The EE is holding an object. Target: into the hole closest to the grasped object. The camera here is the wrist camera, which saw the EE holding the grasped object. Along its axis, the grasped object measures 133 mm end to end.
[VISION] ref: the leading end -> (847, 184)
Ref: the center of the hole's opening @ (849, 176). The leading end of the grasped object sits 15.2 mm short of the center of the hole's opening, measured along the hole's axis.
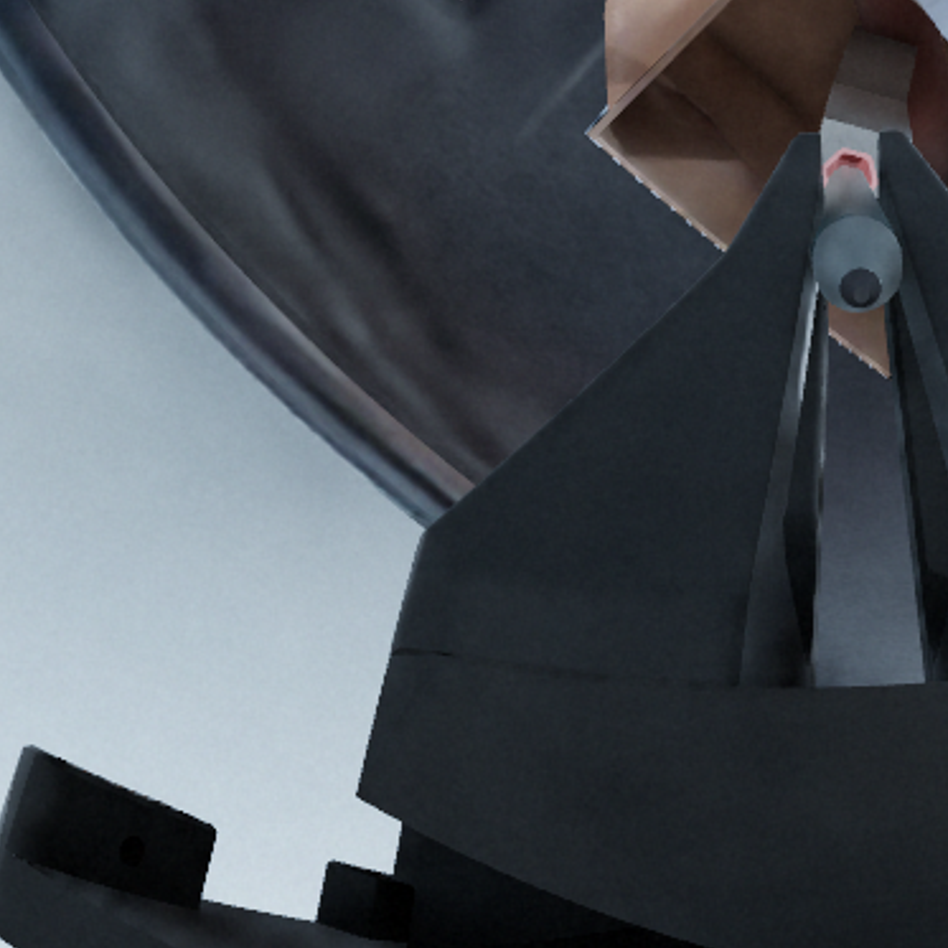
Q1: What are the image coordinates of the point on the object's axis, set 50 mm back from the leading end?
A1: (849, 203)
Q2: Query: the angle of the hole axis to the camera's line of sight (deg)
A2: 16°
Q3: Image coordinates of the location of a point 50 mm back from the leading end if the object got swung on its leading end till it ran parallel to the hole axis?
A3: (837, 267)
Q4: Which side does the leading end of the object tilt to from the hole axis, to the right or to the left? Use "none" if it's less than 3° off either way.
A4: none
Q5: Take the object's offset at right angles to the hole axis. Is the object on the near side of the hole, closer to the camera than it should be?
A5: Yes
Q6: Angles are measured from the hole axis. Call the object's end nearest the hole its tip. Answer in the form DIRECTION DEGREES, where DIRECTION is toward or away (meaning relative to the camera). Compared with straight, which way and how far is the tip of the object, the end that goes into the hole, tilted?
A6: away 13
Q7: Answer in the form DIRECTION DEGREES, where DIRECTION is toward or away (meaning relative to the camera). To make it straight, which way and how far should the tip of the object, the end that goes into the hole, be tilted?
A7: toward 13
